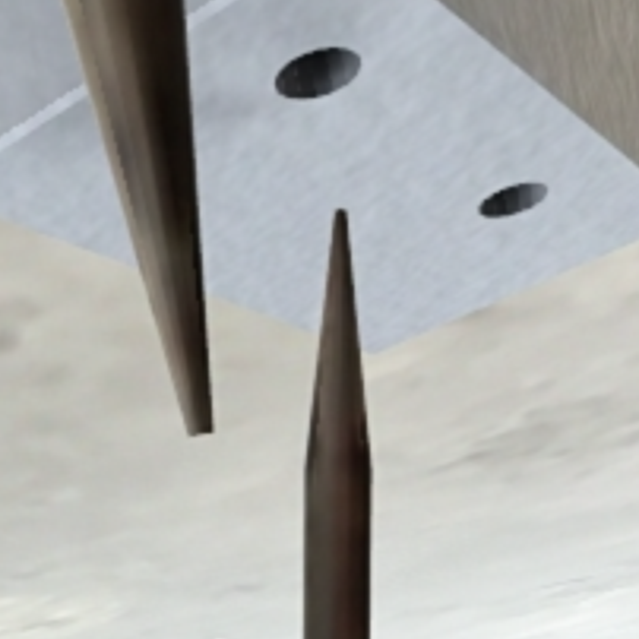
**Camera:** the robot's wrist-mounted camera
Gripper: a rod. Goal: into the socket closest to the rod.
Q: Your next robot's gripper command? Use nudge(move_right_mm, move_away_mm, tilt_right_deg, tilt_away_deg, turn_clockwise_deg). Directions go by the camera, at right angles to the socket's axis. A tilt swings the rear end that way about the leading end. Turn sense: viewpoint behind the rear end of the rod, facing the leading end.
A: nudge(0.2, -3.4, 11, 2, 0)

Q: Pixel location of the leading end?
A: [340, 211]

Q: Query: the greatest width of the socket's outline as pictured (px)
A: 90 px

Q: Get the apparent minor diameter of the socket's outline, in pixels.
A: 46 px

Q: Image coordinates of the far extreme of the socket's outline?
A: [321, 96]

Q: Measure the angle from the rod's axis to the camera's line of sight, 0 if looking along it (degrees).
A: 66°

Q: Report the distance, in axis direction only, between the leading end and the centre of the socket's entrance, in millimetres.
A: 6.8 mm

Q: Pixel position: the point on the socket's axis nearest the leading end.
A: [339, 187]

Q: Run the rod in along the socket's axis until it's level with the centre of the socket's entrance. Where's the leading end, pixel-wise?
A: [320, 102]

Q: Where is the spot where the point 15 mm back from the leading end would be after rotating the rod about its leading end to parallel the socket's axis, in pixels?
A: [384, 448]
